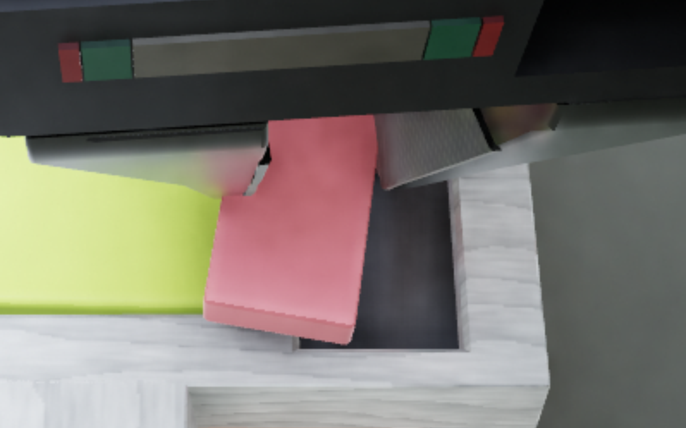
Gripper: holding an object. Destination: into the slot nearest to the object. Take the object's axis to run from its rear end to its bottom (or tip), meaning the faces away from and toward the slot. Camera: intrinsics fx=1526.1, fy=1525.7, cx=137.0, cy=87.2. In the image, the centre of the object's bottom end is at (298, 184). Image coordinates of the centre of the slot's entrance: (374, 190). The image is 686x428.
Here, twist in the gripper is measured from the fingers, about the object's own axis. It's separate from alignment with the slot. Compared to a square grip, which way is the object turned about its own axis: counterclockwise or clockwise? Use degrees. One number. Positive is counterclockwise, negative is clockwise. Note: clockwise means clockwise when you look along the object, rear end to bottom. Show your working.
Across its bottom, its midline runs from (228, 173) to (369, 195)
Square in the fingers, that would run from (227, 189) to (369, 179)
So it's rolled about 14° clockwise
So: -14
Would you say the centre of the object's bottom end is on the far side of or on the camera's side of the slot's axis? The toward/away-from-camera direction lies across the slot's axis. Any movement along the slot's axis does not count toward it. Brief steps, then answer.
Bottom at (298, 184), slot at (374, 190)
Gap along the axis ≈ 5.3 mm
Pushed straight in, it lands at (299, 202)
Its miss has a component of 11.3 px towards the camera
Scale that way ≈ 6.51 px/mm
Offset = 11.3 / 6.51 = 1.7 mm
So: Camera's side
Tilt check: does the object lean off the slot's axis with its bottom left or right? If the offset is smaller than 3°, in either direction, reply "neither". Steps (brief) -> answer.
Bottom at (298, 184)
10 mm back along its center line: (303, 151)
If it were straight, that would be at (296, 148)
The difference has a component of 7.1 px right
At about 7.8 px/mm, that's 7.1 / 7.8 = 0.9 mm
Its rear end leans asin(0.9 / 10) = 5° that way, so its bottom points left
So: Left
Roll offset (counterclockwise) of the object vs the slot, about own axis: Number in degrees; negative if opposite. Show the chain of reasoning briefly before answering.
Across its bottom, its midline runs from (228, 173) to (369, 195)
Matched to the slot, that would run from (227, 182) to (369, 186)
So it's rolled about 8° clockwise
So: -8
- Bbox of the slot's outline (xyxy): [292, 47, 467, 349]
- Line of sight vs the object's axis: 26°
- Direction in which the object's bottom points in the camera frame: [0.03, 0.48, 0.87]
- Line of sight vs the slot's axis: 27°
